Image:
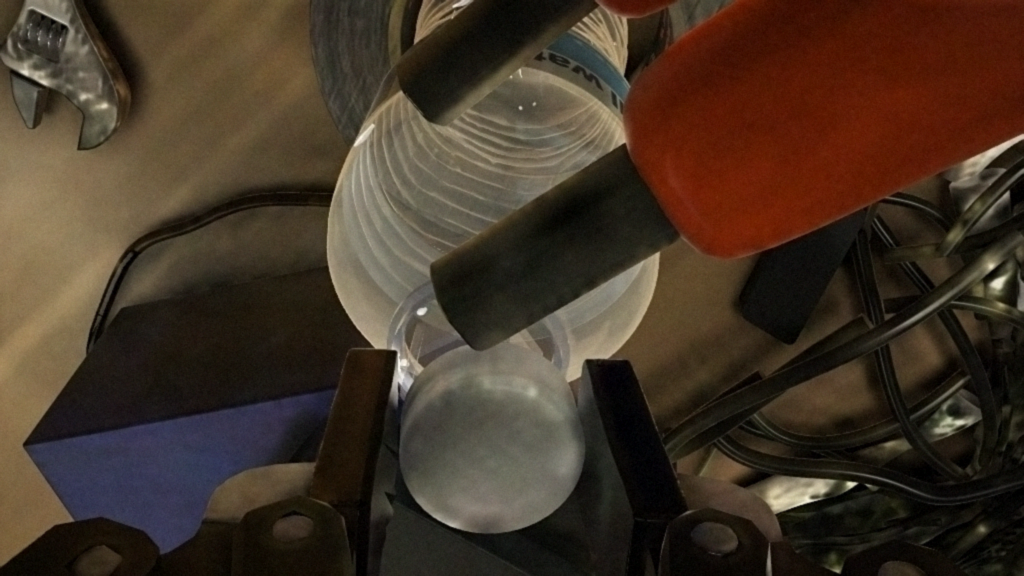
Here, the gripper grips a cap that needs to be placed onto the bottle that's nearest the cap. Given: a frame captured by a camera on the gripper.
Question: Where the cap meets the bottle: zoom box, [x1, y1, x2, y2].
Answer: [310, 226, 660, 576]
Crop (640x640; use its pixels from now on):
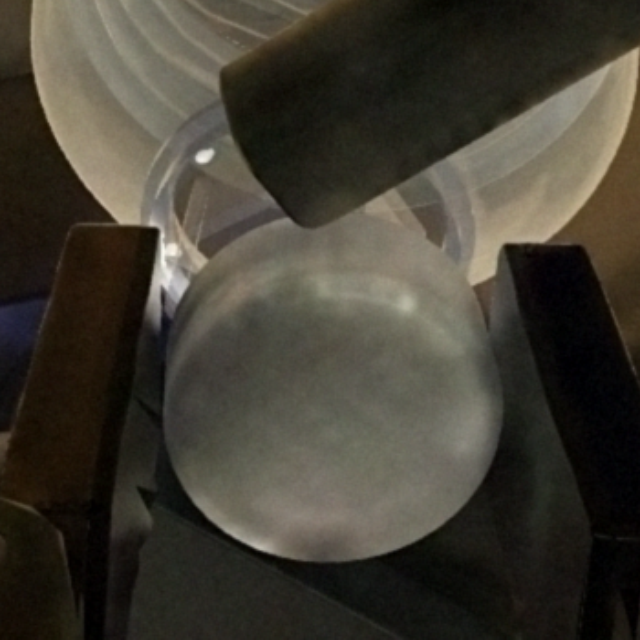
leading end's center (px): [327, 355]
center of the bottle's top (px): [290, 298]
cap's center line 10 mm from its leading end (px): [332, 428]
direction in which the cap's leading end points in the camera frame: [-0.05, -0.44, 0.90]
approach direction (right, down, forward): [0.07, -0.53, 0.84]
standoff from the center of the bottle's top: 4.8 mm
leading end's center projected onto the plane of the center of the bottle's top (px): [332, 318]
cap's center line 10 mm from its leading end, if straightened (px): [315, 439]
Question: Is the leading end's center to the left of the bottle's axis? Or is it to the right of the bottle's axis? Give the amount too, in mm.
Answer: right, 3.8 mm
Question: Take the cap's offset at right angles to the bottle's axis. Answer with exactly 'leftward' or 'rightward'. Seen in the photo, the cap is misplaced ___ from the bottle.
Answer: rightward
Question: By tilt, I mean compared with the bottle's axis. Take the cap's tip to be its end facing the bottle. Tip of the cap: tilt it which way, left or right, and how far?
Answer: 6° to the right
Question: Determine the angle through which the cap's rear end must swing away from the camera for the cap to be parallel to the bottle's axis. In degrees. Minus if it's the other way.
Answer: 7
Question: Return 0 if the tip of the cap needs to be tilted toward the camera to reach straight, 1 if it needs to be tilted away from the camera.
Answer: 0
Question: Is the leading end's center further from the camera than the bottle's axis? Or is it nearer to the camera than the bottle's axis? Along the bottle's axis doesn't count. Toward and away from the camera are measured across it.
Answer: further
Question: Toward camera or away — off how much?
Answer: 1.4 mm away from the camera.
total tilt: 10°
